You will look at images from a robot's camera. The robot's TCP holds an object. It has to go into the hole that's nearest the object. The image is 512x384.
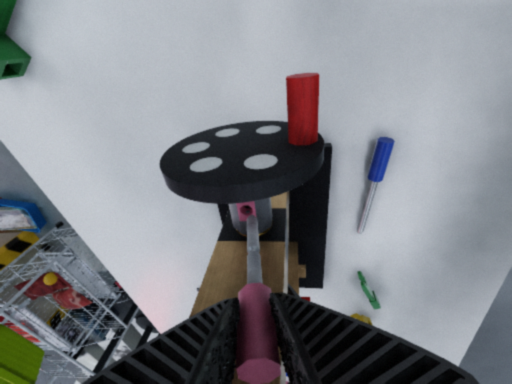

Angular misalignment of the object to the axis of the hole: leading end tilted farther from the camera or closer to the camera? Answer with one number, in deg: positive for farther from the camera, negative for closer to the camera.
10.3
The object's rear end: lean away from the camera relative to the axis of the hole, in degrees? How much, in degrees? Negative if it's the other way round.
-10.3
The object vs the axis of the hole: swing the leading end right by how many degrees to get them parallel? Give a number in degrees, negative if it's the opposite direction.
7.6
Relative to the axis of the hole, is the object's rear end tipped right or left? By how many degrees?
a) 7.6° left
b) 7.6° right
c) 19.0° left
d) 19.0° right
b
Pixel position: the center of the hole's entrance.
(246, 210)
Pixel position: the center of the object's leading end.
(251, 216)
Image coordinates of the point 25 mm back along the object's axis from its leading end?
(253, 243)
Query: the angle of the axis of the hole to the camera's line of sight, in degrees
39.4
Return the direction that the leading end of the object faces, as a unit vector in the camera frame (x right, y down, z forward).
[-0.04, -0.43, 0.90]
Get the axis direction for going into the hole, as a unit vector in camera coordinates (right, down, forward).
[0.13, -0.55, 0.83]
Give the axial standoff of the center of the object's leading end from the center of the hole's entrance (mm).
4.7
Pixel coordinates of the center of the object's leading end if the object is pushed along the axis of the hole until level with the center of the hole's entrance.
(253, 211)
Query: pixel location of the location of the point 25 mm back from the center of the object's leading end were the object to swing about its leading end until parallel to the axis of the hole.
(244, 248)
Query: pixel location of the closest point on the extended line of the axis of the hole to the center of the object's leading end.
(245, 215)
